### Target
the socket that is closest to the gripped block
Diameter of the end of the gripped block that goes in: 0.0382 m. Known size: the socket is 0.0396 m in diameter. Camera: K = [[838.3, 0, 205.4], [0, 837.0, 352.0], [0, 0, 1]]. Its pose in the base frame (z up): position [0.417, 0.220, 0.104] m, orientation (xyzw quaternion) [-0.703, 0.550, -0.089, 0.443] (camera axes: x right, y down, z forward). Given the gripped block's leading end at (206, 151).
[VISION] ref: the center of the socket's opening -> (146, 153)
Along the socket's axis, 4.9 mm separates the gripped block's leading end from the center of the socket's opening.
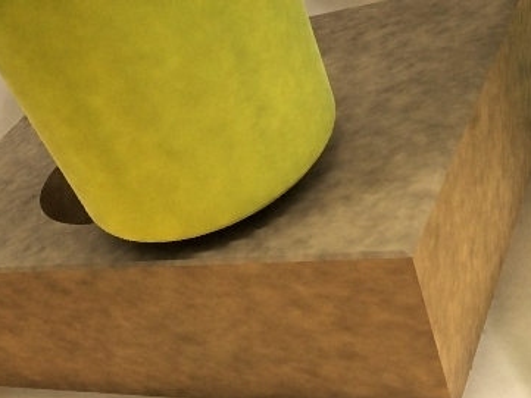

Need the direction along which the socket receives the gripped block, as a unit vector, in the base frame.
[0.00, 0.00, -1.00]

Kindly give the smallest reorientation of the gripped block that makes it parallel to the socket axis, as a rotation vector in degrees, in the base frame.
[-2, 7, 0]

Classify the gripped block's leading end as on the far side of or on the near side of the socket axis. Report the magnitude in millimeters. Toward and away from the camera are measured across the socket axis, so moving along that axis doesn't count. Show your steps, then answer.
Leading end at (206, 151), socket at (146, 153)
Gap along the axis ≈ 4.9 mm
Pushed straight in, it lands at (219, 180)
Its miss has a component of 55.2 px to the near side
Scale that way ≈ 2.69 px/mm
Offset = 55.2 / 2.69 = 20.5 mm
Final answer: Near side, 20.5 mm

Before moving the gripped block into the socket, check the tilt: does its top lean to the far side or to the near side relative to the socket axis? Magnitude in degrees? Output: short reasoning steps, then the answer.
If it were straight, the gripped block would be seen about 66° from end-on
It's seen about 58° from end-on
Its top leans 66 - 58 = 8° to the near side, so its leading end points to the far side
Final answer: Near side, 8°

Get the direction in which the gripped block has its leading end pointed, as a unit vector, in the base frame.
[0.13, 0.04, -0.99]

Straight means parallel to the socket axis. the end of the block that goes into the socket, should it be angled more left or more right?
left

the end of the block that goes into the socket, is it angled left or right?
right

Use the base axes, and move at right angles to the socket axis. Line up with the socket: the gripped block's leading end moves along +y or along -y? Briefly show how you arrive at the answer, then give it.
Move right ≈ -8.5 mm, along [0.59, -0.81, 0.00]
Move to the far side ≈ 20.5 mm, along [0.81, 0.59, 0.00]
y: -8.5 × -0.81 + 20.5 × 0.59 = 19.0 mm
Final answer: +y

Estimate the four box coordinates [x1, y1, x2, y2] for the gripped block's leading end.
[87, 70, 337, 245]

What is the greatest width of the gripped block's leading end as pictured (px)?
269 px

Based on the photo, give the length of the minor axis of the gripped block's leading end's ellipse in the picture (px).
144 px

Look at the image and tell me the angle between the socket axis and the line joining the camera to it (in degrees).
67°

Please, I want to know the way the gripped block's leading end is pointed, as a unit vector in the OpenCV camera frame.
[0.37, 0.62, 0.69]

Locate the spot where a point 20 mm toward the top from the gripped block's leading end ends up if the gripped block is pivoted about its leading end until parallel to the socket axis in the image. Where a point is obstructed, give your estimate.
(150, 17)

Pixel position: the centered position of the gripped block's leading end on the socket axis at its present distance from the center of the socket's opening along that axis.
(134, 127)
